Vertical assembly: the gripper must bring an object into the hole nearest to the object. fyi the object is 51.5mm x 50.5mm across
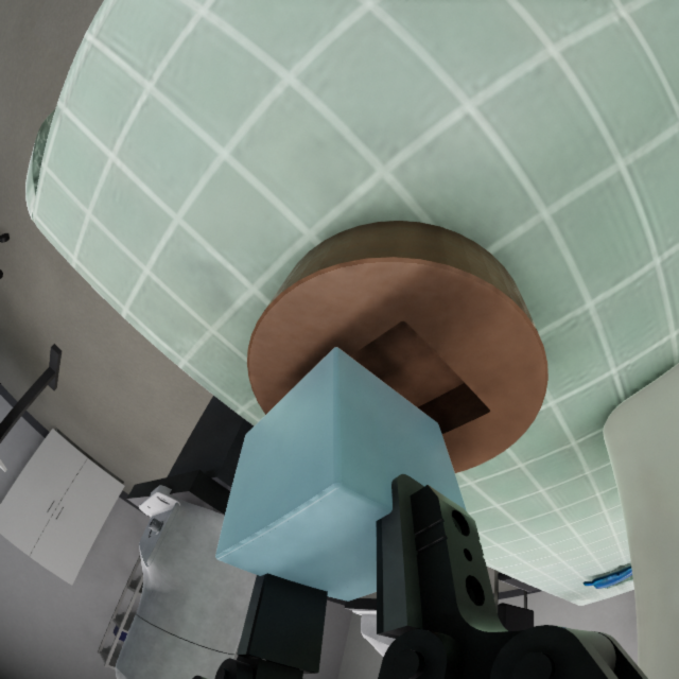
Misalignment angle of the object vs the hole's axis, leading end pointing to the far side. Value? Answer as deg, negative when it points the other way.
+10

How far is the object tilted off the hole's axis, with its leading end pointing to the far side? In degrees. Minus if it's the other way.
+10

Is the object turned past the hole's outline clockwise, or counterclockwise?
counterclockwise

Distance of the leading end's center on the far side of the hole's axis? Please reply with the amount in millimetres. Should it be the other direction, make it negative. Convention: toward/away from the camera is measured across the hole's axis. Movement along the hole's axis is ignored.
+1.7

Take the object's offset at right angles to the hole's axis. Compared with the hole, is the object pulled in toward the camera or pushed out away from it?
Pushed out
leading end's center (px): [341, 431]
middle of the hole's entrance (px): [393, 403]
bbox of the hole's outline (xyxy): [296, 319, 491, 457]
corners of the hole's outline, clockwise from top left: [296, 392], [403, 319], [491, 411], [386, 457]
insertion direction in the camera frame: [0.19, -0.60, 0.77]
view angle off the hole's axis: 48°
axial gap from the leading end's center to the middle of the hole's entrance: 16.1 mm
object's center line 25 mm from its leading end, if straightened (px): [326, 491]
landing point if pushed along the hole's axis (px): [349, 398]
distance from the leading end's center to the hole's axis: 17.6 mm
